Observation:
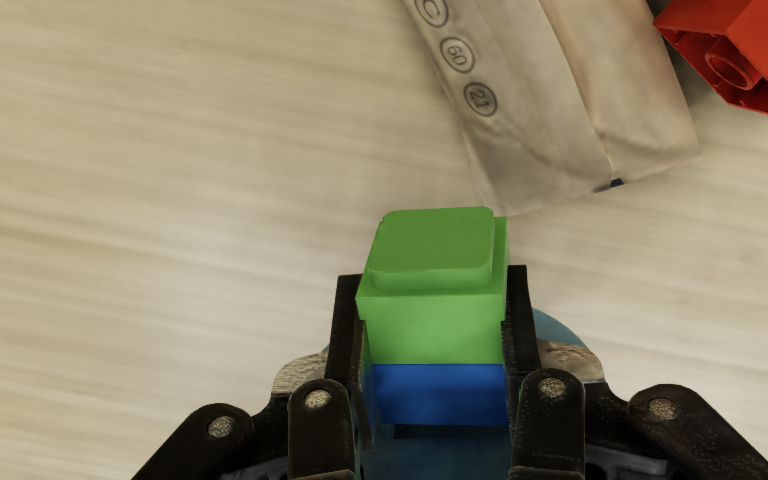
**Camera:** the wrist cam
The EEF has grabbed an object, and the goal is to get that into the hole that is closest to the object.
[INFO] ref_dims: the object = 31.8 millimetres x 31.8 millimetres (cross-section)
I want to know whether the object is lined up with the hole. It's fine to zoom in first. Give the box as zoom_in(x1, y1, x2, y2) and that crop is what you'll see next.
zoom_in(330, 100, 710, 480)
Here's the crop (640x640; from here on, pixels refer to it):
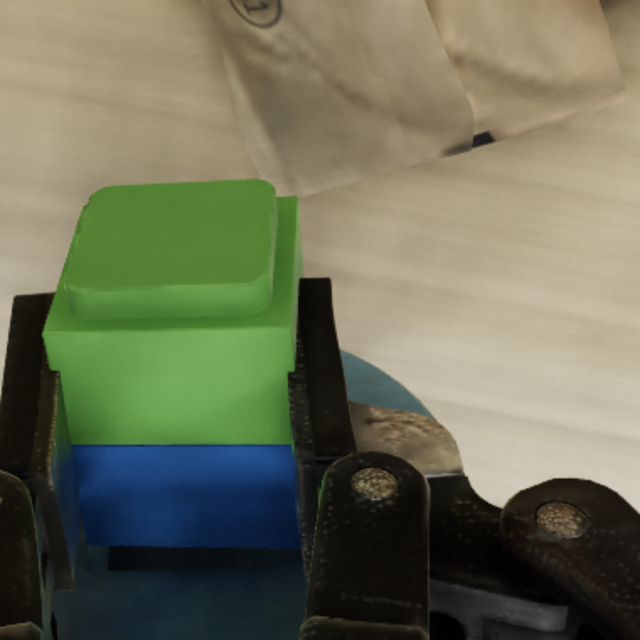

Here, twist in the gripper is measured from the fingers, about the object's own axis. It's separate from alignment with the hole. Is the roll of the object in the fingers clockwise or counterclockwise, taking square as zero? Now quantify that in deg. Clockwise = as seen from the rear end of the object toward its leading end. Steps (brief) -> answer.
Across its leading end, its midline runs from [103, 469] to [311, 470]
Square in the fingers, that would run from [102, 477] to [311, 462]
So it's rolled about 6° clockwise
So: 6 degrees clockwise

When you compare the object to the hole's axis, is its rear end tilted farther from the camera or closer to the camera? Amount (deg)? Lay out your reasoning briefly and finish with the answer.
Leading end at [205, 470]
30 mm back along its center line: [183, 309]
If it were straight, that would be at [187, 314]
The difference has a component of 5.5 px farther from the camera
At about 4.42 px/mm, that's 5.5 / 4.42 = 1.2 mm
Its rear end leans asin(1.2 / 30) = 2° that way, so its leading end points closer to the camera
So: 2 degrees farther

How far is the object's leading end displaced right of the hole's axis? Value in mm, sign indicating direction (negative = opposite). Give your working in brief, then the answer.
Leading end at [205, 470], hole at [197, 486]
Gap along the axis ≈ 4.9 mm
Pushed straight in, it lands at [208, 493]
Its miss has a component of 10.4 px right
Scale that way ≈ 6.49 px/mm
Offset = 10.4 / 6.49 = 1.6 mm
So: 1.6

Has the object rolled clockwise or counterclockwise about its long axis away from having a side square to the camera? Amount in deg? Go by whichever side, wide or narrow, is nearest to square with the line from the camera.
10 degrees clockwise

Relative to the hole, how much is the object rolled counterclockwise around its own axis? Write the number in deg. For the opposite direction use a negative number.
-4

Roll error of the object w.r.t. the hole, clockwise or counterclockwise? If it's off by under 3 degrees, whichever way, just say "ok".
clockwise

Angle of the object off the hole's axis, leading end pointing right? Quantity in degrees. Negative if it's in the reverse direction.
1

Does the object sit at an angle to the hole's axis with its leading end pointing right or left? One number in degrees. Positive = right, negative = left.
1

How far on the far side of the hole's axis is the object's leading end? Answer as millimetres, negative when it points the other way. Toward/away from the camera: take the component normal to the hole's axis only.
-1.6

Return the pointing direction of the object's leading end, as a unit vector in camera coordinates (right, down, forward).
[0.15, 0.84, 0.52]
